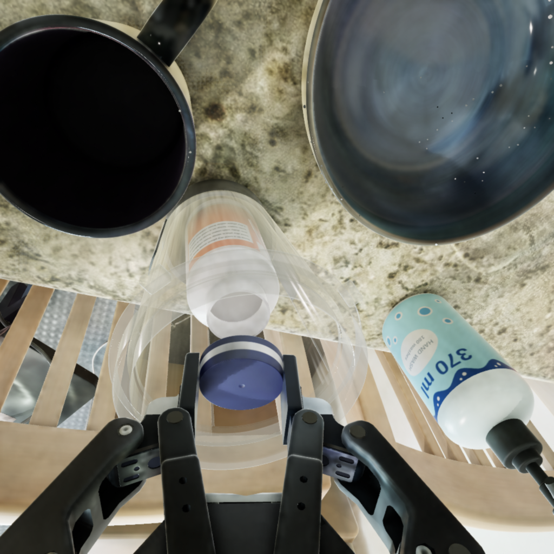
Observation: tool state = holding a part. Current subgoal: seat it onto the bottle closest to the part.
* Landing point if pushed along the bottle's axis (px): (238, 343)
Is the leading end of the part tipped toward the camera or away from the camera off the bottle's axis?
Toward
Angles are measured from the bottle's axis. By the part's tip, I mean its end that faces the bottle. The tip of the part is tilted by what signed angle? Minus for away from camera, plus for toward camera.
+7°
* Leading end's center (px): (241, 363)
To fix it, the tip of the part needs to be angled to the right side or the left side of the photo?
It needs to be angled to the left side.
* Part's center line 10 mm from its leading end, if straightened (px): (244, 377)
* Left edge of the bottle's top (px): (206, 323)
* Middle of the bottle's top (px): (238, 316)
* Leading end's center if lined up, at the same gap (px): (242, 335)
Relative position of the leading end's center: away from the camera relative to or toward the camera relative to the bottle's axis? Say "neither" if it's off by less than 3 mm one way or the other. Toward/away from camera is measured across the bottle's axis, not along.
Away
